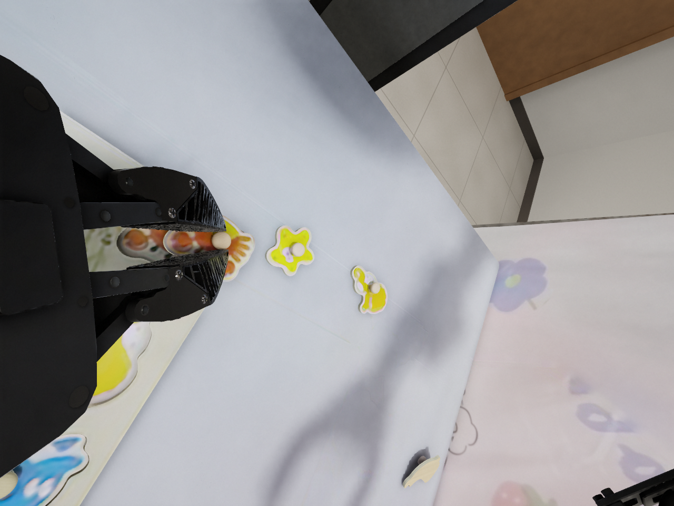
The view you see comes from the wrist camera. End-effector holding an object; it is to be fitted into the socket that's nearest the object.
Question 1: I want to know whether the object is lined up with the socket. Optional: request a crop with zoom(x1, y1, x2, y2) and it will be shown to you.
zoom(40, 140, 290, 390)
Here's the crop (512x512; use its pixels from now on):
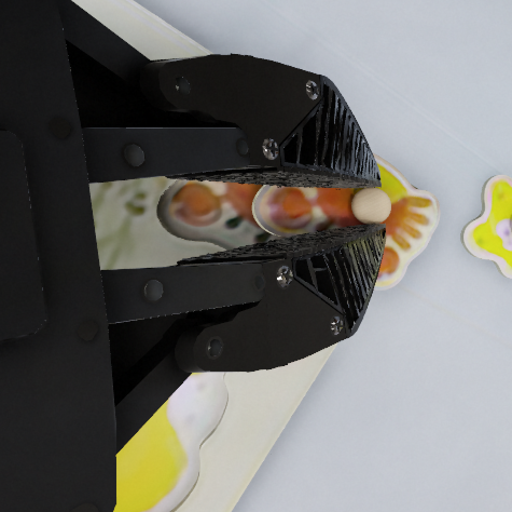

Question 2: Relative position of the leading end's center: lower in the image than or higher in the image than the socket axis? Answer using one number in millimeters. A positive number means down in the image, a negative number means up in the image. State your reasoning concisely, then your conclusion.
Leading end at [353, 209], socket at [273, 210]
Gap along the axis ≈ 12.0 mm
Pushed straight in, it lands at [346, 210]
Its miss has a component of 1.1 px up in the image
Scale that way ≈ 2.71 px/mm
Offset = 1.1 / 2.71 = 0.4 mm
=> -0.4

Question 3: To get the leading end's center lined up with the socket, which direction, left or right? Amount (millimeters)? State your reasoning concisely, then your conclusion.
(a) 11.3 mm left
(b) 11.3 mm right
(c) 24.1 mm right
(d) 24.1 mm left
Leading end at [353, 209], socket at [273, 210]
Gap along the axis ≈ 12.0 mm
Pushed straight in, it lands at [346, 210]
Its miss has a component of 73.4 px right
Scale that way ≈ 3.04 px/mm
Offset = 73.4 / 3.04 = 24.1 mm
=> d

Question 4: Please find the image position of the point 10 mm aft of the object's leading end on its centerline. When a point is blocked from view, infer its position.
[363, 209]

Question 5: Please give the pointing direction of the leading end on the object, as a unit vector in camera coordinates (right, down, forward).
[-0.69, -0.02, 0.72]

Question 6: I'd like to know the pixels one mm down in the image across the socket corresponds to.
2.8

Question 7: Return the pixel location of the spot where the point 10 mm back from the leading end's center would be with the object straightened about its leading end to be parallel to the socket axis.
[360, 209]

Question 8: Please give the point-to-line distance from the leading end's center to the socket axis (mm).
24.1 mm
